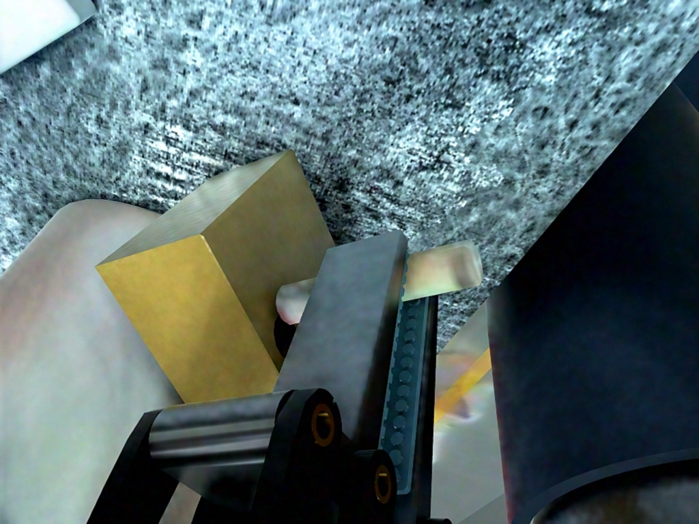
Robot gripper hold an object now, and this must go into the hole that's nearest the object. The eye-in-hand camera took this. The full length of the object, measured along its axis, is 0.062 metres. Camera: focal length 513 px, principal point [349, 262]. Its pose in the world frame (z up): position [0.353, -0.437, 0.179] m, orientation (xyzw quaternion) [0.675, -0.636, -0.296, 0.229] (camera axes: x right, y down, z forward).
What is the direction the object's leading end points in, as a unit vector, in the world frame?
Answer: [-0.48, 0.87, -0.08]
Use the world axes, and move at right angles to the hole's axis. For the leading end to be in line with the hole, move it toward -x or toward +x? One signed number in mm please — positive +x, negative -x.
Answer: -6
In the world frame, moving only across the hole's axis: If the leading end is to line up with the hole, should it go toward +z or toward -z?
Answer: +z
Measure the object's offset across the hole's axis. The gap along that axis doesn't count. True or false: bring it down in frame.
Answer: True
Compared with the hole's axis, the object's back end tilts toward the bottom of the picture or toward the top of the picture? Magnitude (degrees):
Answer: 0°
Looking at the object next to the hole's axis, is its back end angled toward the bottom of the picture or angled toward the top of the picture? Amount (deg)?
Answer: 0°
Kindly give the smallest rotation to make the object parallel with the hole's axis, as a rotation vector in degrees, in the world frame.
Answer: [4, 2, -4]
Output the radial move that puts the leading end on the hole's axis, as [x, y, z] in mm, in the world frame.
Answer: [-6.3, -3.0, 6.7]
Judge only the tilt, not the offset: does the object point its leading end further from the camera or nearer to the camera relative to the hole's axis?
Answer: further
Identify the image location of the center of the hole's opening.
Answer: [286, 336]
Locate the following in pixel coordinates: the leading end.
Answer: [285, 305]
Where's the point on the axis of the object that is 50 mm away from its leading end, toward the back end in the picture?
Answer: [434, 271]
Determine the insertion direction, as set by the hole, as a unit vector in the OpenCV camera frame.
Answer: [-0.91, 0.23, 0.36]
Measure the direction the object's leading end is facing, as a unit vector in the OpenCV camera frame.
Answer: [-0.87, 0.22, 0.45]
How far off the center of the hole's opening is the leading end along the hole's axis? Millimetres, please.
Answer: 2 mm
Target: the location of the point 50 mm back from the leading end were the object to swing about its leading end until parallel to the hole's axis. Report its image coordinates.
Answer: [438, 269]
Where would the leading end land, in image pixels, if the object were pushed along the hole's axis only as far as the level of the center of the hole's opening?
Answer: [280, 306]
